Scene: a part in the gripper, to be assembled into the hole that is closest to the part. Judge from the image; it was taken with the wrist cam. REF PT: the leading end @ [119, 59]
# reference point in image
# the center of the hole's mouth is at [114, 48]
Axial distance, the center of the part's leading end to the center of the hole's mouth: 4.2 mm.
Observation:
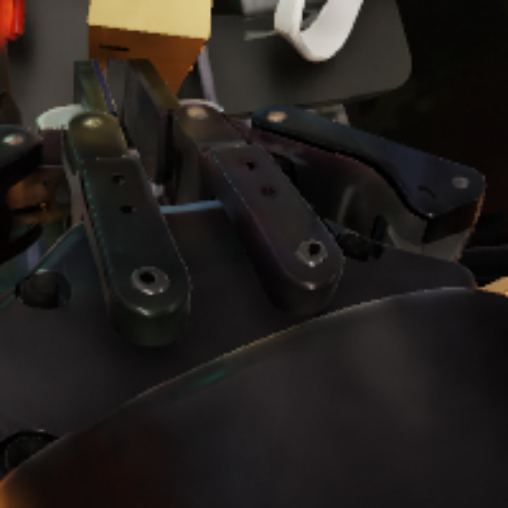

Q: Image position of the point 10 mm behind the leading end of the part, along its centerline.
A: [114, 91]

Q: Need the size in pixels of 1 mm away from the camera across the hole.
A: 1.0

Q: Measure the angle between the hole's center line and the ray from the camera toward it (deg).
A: 71.0 degrees

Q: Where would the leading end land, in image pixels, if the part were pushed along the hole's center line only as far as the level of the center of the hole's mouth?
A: [121, 47]

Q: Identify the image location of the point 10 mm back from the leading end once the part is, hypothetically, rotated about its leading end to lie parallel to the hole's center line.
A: [115, 90]

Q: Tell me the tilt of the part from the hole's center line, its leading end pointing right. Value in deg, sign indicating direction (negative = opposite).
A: 2.5

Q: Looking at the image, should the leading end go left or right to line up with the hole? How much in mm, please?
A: Left, 2.3 mm

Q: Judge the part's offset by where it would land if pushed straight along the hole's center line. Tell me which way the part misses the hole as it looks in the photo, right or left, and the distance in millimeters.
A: Right, 2.3 millimeters

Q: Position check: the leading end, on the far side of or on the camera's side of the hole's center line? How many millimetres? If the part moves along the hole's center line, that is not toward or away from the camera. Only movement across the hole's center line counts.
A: Hard to tell from this view: probably between 5.0 mm to the camera's side and 6.0 mm to the far side. I'd look again from closer, or from another side.

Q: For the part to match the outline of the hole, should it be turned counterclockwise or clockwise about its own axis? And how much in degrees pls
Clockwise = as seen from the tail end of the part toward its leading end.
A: Can't tell exactly from this view: somewhere between 25.0 degrees clockwise and 23.0 degrees counterclockwise. A closer look or another angle would help.

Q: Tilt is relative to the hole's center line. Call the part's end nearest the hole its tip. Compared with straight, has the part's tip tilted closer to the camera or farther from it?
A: Closer to the camera.

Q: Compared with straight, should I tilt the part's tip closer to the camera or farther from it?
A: Farther from the camera.

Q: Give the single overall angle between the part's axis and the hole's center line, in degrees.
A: 13.5 degrees
